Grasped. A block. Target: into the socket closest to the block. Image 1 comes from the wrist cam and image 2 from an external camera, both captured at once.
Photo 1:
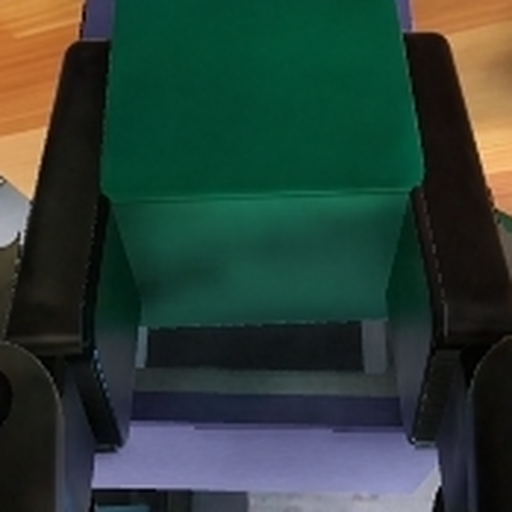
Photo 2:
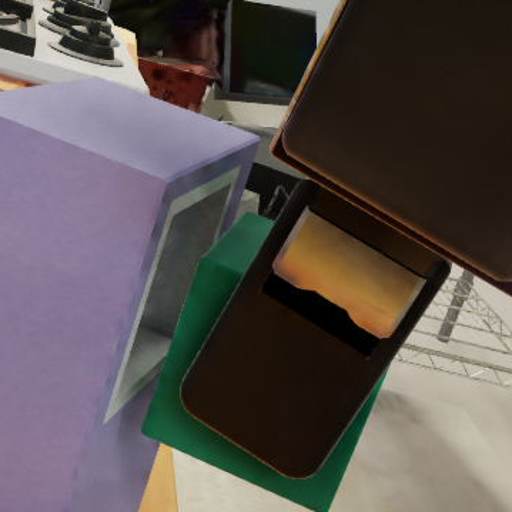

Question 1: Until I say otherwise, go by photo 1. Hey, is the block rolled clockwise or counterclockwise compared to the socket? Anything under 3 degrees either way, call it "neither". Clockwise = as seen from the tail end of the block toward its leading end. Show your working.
Across its leading end, its midline runs from [144, 218] to [380, 209]
Matched to the socket, that would run from [144, 214] to [381, 213]
So it's rolled about 2° counterclockwise
=> neither
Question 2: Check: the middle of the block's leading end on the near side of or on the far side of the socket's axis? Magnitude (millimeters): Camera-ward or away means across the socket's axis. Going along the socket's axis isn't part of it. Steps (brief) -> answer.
Photo 1: leading end at [262, 213], socket at [260, 252]
Photo 2: leading end at [194, 315], socket at [176, 286]
Let g be the gap along the axis, d the offset away from photo 1's camera, and s the offset to the right in photo 1
s ≈ -0.1 mm
In photo 1 it looks 4.8 mm out along the axis: 0.43 g + 0.9 d = 4.8
In photo 2 it looks 4.3 mm out along the axis: 0.98 g + 0.06 d - 0.21 s = 4.3
Solving: g = 4.2 mm, d = 3.3 mm
=> 3.3 mm to the far side
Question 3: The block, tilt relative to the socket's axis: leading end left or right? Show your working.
Leading end at [262, 213]
20 mm back along its center line: [259, 119]
If it were straight, that would be at [270, 123]
The difference has a component of 11.1 px left
At about 9.51 px/mm, that's 11.1 / 9.51 = 1.2 mm
Its tail end leans asin(1.2 / 20) = 3° that way, so its leading end points right
=> right
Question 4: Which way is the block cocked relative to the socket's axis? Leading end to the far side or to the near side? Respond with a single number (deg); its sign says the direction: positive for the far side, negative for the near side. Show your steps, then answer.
If it were straight, the block would be seen about 28° from end-on
It's seen about 29° from end-on
Its tail end leans 29 - 28 = 1° to the far side, so its leading end points to the near side
=> -1
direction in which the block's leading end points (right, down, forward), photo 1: [0.03, 0.58, 0.81]
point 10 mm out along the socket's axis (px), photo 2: [235, 310]
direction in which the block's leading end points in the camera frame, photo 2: [-0.91, -0.37, 0.19]
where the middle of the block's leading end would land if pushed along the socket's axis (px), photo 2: [170, 305]
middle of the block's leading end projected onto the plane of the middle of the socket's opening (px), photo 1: [261, 229]
